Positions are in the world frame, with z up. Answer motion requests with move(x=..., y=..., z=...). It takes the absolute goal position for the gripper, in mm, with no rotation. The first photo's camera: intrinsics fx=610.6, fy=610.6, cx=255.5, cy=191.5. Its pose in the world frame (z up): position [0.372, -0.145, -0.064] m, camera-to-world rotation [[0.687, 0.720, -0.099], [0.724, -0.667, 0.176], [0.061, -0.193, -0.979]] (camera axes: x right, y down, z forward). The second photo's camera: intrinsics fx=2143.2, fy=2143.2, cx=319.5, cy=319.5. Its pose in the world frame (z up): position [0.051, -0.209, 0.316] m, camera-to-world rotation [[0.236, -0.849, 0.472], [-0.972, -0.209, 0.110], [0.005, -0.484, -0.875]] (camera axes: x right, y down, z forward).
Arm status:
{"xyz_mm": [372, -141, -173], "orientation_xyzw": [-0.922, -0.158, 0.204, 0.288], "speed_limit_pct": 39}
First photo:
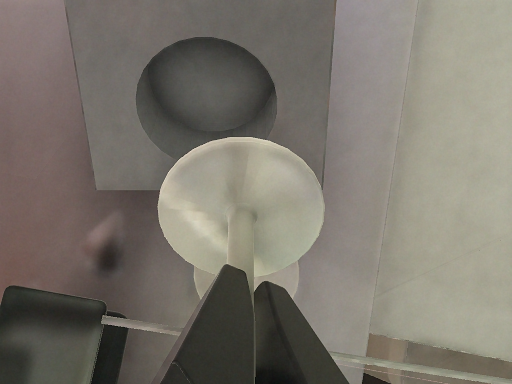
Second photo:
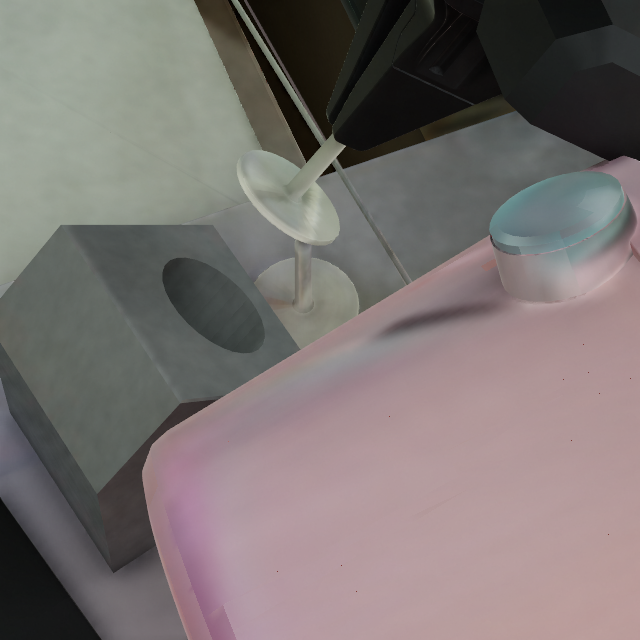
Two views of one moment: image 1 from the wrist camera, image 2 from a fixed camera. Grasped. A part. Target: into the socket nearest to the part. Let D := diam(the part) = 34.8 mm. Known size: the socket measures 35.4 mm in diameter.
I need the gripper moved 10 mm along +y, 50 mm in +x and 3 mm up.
move(x=422, y=-131, z=-170)
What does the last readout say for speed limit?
39%
